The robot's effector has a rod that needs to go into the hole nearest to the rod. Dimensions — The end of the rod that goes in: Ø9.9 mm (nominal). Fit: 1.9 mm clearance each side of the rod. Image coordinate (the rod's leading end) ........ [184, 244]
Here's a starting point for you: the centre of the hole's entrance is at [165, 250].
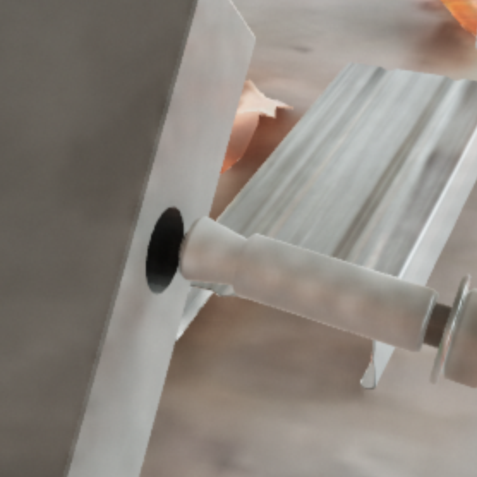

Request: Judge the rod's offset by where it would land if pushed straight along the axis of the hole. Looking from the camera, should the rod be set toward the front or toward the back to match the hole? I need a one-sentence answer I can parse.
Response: It should be set toward the back.
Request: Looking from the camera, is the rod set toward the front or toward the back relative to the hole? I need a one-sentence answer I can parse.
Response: It is set toward the front.
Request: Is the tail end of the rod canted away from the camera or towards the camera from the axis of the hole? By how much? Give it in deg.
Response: Away, 6 degrees
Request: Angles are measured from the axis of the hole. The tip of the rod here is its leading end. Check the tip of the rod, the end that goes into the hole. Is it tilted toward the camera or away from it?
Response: Toward the camera
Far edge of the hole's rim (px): [181, 253]
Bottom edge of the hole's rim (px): [156, 294]
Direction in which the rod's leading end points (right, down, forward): [-0.93, -0.30, 0.21]
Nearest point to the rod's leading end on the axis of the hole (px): [188, 255]
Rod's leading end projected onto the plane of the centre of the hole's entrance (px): [160, 239]
